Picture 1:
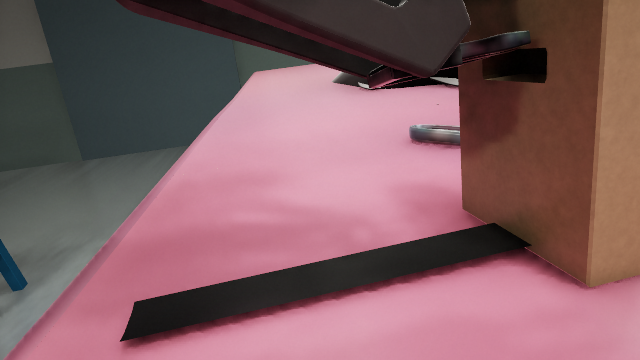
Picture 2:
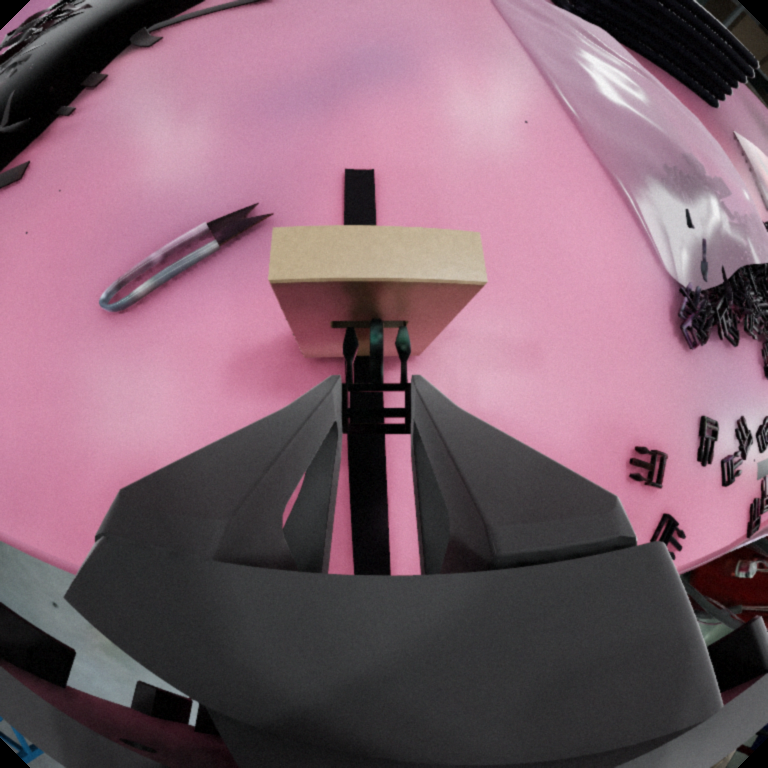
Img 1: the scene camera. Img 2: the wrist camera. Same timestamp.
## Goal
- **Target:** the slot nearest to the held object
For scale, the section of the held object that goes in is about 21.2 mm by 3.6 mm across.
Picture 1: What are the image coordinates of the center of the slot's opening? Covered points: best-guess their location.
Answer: (511, 65)
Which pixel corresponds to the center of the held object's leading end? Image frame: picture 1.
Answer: (515, 43)
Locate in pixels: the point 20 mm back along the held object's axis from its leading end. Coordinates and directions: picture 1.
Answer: (439, 59)
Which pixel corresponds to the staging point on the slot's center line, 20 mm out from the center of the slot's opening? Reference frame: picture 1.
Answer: (438, 76)
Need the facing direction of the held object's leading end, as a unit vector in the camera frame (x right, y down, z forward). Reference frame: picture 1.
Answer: [0.97, -0.23, 0.12]
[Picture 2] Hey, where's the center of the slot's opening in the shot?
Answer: (369, 324)
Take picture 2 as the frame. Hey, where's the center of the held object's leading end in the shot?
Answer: (376, 319)
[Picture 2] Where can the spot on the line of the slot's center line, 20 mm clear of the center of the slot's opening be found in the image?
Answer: (371, 384)
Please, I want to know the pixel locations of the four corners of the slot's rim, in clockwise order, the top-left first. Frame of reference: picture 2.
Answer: (330, 321), (409, 320), (405, 327), (330, 328)
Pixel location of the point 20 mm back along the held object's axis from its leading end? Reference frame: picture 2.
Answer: (376, 382)
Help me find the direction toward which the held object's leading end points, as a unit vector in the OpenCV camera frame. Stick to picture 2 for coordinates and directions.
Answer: [0.00, -1.00, 0.08]
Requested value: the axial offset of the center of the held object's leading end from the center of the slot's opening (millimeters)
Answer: 0
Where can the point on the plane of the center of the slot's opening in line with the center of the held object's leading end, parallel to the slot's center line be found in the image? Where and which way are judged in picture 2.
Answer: (376, 319)
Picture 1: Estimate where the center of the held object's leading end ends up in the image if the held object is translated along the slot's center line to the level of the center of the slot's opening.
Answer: (516, 43)
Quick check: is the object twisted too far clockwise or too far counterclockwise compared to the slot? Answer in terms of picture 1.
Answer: counterclockwise
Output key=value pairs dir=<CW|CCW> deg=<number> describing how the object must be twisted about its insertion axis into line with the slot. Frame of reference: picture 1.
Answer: dir=CW deg=9.3
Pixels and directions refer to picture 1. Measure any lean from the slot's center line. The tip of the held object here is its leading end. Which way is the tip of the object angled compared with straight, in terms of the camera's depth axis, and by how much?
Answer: Toward the camera, 2.1°
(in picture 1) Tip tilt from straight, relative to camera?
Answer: 2.1° toward the camera.
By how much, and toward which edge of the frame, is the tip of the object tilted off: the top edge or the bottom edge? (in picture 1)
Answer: 3.5° toward the top edge
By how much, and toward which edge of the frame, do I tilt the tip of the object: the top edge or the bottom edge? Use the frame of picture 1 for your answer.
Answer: 3.5° toward the bottom edge
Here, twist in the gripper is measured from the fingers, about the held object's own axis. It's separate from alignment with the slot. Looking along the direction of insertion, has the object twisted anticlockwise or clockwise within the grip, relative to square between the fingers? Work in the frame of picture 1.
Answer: anticlockwise
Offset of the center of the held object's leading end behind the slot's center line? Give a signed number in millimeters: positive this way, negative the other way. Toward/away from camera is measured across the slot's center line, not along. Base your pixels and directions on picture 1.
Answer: -2
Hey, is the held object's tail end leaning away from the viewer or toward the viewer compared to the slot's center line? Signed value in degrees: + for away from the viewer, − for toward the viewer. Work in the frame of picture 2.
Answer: 3.4
